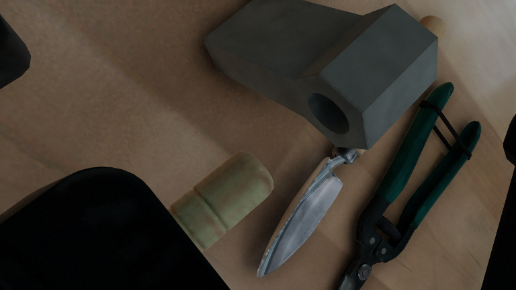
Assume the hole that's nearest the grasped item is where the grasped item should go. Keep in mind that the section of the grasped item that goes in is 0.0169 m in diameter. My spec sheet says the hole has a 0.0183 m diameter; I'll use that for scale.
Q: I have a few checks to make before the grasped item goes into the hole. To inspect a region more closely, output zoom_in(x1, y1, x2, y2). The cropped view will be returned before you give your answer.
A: zoom_in(200, 30, 420, 250)
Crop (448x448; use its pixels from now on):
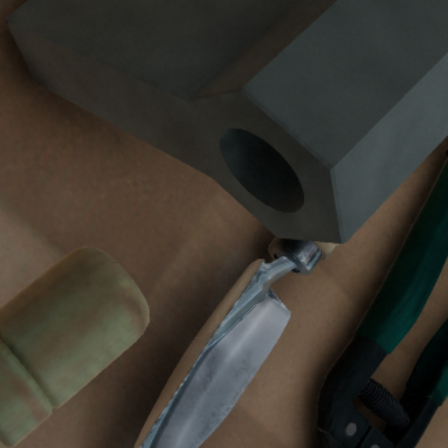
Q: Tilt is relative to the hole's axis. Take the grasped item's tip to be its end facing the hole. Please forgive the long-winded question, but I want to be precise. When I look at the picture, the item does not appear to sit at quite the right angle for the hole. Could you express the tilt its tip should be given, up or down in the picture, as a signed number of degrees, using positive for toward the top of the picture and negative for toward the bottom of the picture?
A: +4°
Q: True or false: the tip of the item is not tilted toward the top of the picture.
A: True
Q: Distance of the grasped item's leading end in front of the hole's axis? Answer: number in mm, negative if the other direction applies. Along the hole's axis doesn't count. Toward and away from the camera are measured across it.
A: 3.3
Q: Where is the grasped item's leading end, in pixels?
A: (123, 279)
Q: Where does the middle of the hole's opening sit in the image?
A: (260, 171)
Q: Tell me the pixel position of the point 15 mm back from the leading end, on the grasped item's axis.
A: (48, 341)
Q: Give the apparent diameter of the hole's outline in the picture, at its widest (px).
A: 109 px
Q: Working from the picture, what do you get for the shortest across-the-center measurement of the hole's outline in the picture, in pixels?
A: 49 px
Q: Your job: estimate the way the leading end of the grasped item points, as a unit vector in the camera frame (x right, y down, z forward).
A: [0.75, -0.61, 0.27]
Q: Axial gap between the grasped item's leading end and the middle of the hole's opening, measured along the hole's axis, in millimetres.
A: 31.0 mm
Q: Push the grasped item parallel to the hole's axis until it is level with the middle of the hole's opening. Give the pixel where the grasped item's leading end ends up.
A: (255, 153)
